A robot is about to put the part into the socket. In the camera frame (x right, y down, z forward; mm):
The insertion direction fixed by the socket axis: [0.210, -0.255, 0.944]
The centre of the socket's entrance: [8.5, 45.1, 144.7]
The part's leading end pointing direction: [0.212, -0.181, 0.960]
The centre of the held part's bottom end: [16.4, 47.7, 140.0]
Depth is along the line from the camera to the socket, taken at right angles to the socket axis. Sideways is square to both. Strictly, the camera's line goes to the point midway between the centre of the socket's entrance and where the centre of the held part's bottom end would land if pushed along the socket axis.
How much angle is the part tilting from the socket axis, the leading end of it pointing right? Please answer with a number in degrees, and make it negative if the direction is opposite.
1
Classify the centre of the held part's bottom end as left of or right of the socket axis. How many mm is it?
8.9 mm right
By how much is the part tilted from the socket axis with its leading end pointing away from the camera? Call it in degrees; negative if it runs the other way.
4
